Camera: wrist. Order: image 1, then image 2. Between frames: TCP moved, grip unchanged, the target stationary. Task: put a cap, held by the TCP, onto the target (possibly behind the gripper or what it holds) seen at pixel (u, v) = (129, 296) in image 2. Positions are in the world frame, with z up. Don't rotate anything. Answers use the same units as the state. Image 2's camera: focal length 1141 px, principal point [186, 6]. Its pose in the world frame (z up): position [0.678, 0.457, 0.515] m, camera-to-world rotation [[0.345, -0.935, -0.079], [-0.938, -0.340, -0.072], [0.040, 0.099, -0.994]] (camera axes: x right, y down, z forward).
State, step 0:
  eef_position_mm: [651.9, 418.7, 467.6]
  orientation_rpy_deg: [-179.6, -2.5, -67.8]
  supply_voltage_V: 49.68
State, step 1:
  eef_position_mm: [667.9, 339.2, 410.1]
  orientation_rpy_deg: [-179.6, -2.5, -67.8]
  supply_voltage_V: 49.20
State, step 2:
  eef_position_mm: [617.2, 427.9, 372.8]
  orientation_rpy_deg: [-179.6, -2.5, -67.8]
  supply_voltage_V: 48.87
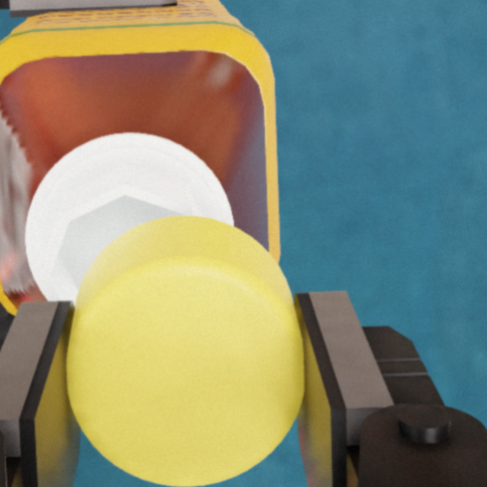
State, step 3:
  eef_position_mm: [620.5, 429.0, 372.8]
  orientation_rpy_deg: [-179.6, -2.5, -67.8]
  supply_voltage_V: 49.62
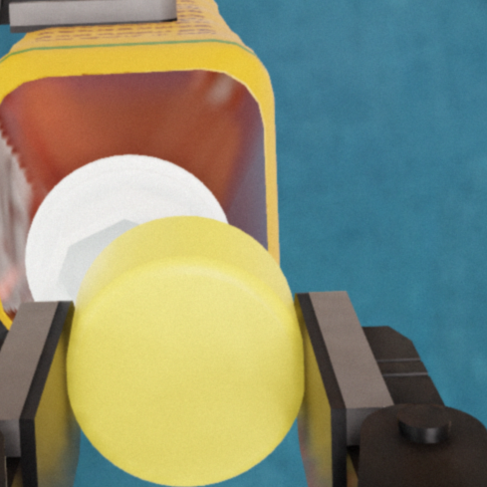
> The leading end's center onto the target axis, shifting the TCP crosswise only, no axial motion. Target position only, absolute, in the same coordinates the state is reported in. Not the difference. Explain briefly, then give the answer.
Now at [620.5, 429.0, 372.8]
Move by [-0.2, 8.1, 0.0]
x: 620.5 - 0.2 = 620.3
y: 429.0 + 8.1 = 437.1
z: 372.8 + 0.0 = 372.8
=> [620.3, 437.1, 372.8]
